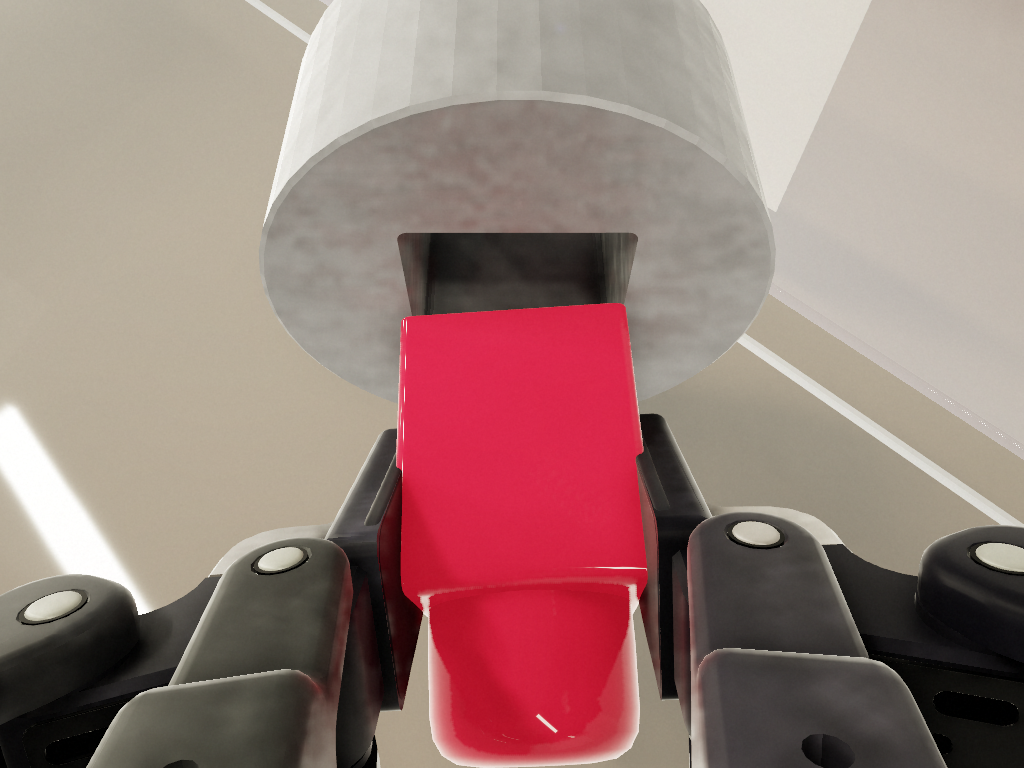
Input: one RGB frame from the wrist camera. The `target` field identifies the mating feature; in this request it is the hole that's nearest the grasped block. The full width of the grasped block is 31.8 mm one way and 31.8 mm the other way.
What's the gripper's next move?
Swing the grasped block's rear end 5° nearer to the camera, pivoting on its leading end. Twist it 4° clockwise, as seen from its rear end. Shift the grasped block 6.2 mm nearer to the camera. Then push it straight in.
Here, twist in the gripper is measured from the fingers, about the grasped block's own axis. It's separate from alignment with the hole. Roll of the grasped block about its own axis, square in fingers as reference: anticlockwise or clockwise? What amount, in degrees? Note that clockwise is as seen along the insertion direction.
0°
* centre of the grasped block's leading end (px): (518, 361)
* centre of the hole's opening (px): (516, 307)
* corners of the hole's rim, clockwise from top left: (395, 232), (639, 232), (611, 364), (421, 364)
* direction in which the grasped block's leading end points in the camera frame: [-0.04, -0.90, 0.44]
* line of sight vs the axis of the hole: 53°
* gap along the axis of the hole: 6.1 mm
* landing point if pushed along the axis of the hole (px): (518, 330)
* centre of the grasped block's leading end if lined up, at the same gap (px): (517, 339)
